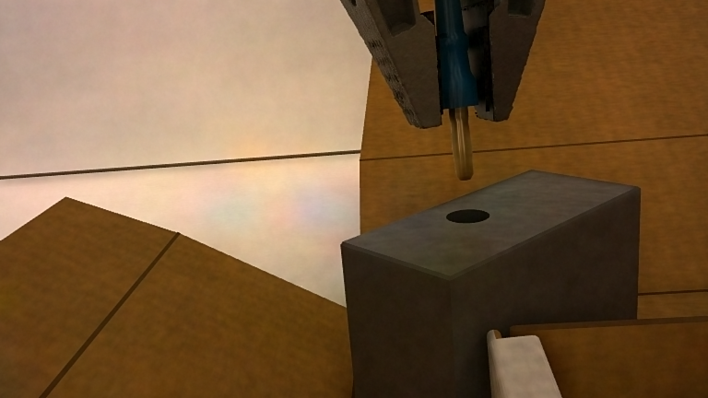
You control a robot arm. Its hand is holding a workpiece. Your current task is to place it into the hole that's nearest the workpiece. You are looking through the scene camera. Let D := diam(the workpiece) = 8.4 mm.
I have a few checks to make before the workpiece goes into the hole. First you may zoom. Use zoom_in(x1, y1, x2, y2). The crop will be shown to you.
zoom_in(310, 0, 550, 240)
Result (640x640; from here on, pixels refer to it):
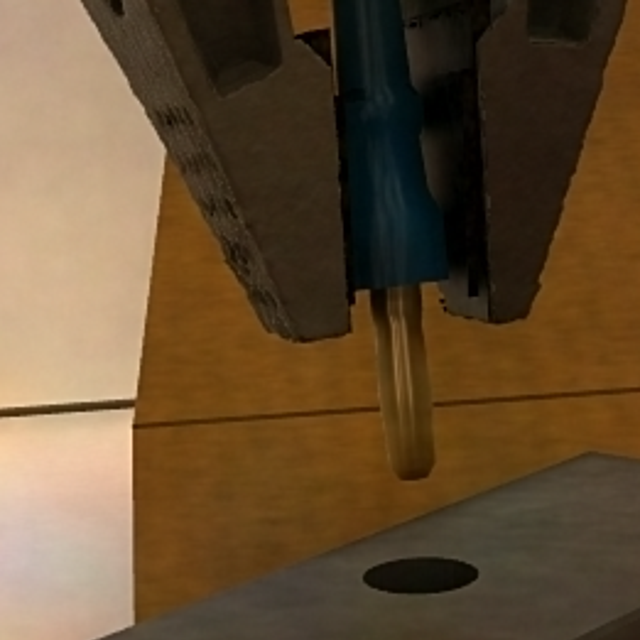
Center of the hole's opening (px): (420, 575)
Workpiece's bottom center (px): (414, 480)
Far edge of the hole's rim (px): (419, 557)
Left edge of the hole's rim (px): (362, 577)
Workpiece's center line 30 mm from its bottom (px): (374, 91)
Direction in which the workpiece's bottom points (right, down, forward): [0.12, 0.99, 0.12]
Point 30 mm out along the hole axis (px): (403, 190)
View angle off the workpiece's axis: 84°
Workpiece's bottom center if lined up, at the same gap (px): (416, 487)
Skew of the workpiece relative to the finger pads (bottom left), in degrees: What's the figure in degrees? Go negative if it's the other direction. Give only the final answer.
3
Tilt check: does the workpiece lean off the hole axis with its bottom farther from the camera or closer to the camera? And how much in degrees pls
Closer, 10°
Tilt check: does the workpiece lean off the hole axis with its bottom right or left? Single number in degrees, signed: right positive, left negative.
3
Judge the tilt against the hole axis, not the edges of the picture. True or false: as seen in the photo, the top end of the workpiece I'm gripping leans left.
True
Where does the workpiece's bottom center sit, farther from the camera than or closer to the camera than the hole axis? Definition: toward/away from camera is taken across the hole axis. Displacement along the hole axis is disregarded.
Farther
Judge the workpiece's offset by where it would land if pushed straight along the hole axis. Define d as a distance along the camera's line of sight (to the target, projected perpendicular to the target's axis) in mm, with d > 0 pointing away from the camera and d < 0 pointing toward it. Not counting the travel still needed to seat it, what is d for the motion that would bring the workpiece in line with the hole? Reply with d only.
-2
